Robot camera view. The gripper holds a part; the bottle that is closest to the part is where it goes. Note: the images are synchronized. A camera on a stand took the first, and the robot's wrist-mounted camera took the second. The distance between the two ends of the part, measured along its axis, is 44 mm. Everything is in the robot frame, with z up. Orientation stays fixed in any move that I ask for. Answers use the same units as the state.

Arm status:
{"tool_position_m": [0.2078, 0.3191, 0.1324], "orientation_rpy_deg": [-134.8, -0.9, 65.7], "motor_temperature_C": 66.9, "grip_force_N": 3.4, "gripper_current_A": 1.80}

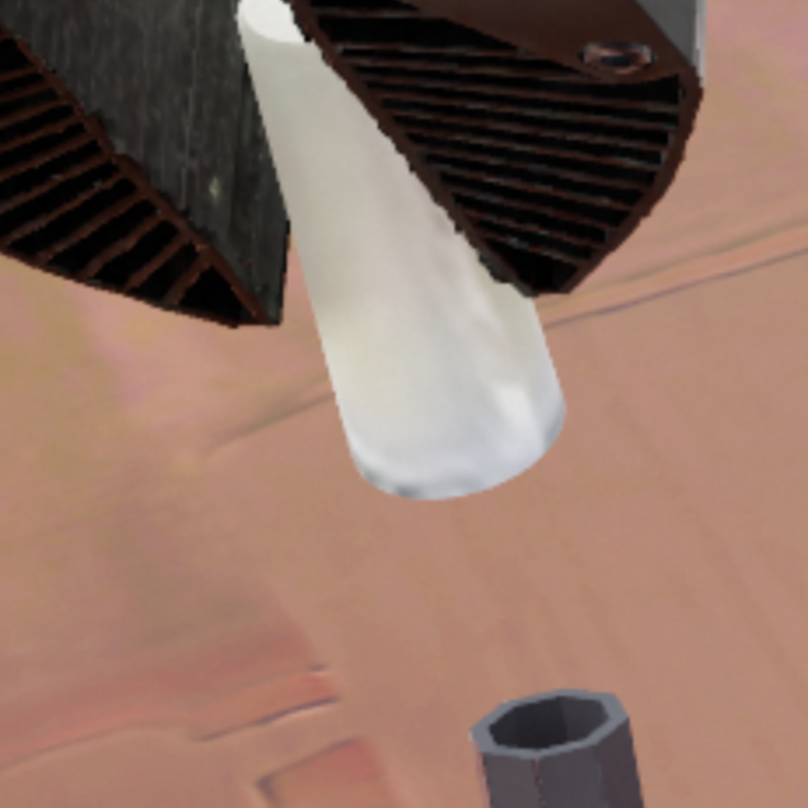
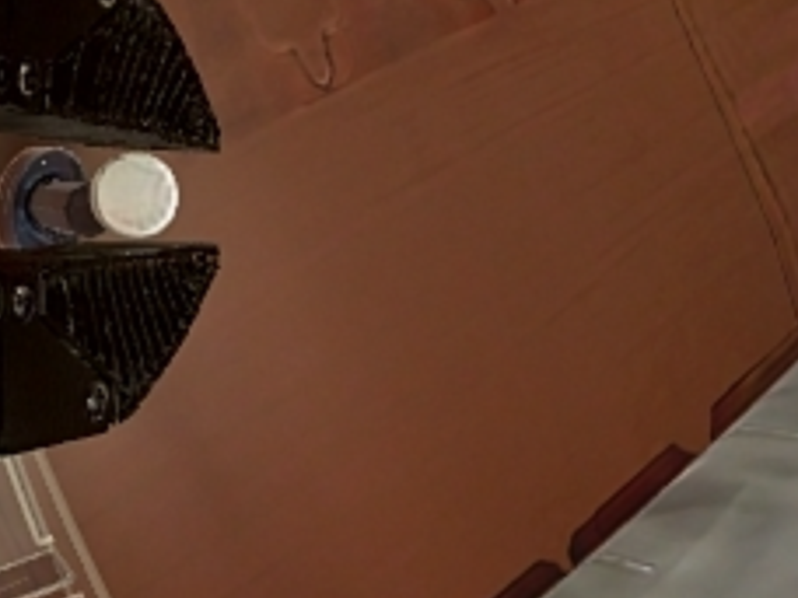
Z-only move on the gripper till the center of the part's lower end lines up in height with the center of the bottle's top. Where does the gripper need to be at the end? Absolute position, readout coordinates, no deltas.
[0.2078, 0.3191, 0.1075]
